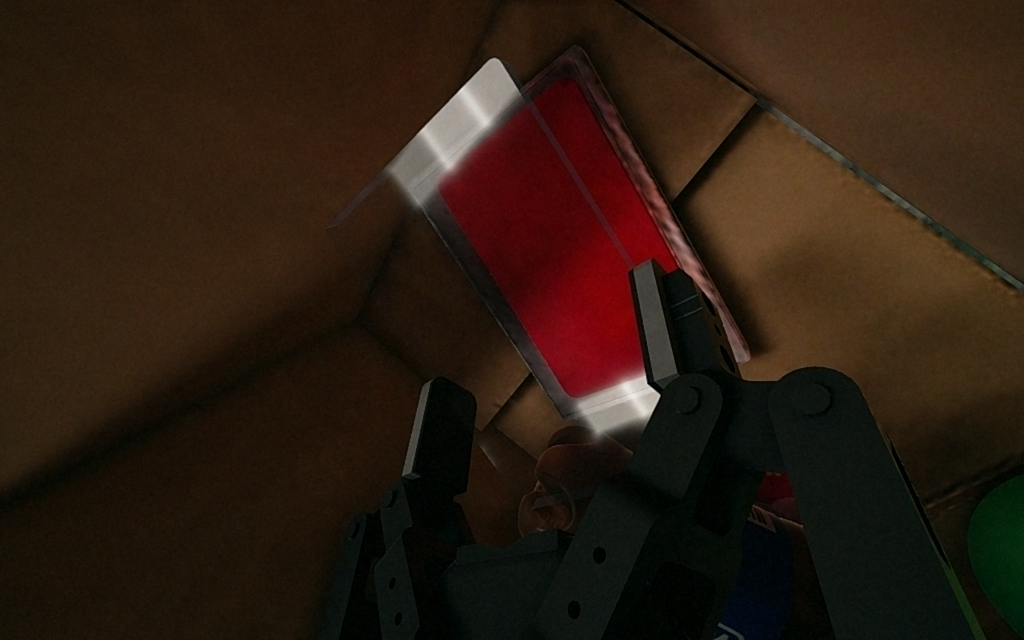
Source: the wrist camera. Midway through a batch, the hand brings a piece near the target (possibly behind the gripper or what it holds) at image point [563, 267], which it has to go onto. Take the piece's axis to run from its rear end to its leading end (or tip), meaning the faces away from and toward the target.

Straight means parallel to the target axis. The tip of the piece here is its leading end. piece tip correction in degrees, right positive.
-4
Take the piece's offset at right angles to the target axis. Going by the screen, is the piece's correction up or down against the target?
The correction is up on the screen.
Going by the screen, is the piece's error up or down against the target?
The error is down on the screen.
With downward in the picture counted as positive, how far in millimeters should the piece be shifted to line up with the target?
-10.3 mm
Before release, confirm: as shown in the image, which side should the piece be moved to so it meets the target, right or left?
Right
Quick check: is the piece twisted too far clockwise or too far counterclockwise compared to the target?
counterclockwise
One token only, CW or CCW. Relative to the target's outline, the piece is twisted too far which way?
CCW
